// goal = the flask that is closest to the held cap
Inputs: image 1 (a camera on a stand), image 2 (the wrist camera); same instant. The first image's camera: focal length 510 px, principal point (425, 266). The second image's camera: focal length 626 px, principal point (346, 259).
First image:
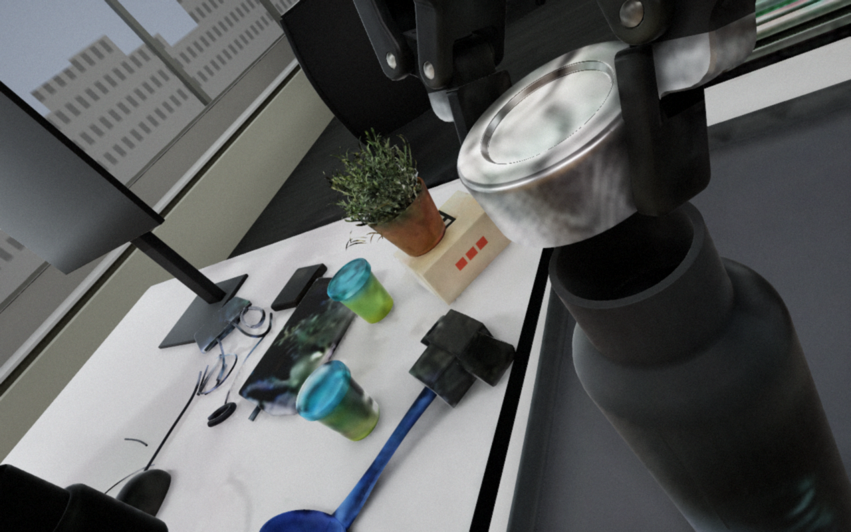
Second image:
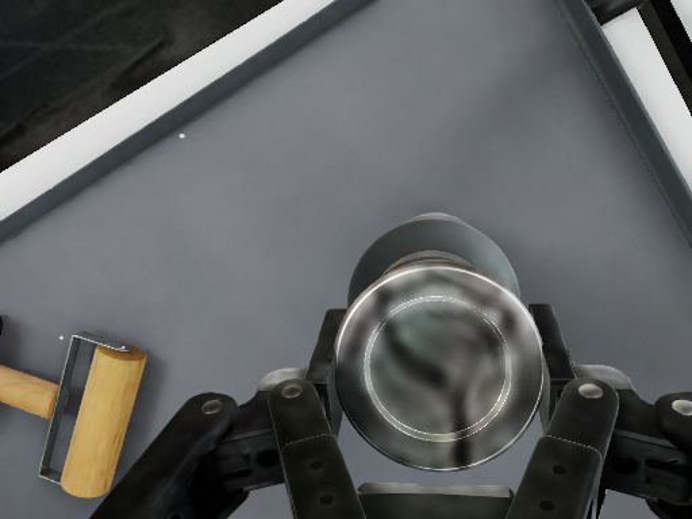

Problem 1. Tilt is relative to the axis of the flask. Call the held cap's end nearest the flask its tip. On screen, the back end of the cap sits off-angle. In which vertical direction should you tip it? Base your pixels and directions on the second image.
Down
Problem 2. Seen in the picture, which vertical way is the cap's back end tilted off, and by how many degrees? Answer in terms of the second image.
Up, 3°
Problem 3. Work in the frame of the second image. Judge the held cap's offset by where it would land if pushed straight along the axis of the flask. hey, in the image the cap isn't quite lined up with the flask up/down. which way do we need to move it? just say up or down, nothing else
up
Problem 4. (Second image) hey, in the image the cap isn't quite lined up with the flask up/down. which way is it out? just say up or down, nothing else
down
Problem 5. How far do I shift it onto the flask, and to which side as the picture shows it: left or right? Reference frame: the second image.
2.2 mm to the left
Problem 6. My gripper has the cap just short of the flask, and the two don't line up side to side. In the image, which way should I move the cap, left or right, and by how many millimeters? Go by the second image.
Left, 2.2 mm
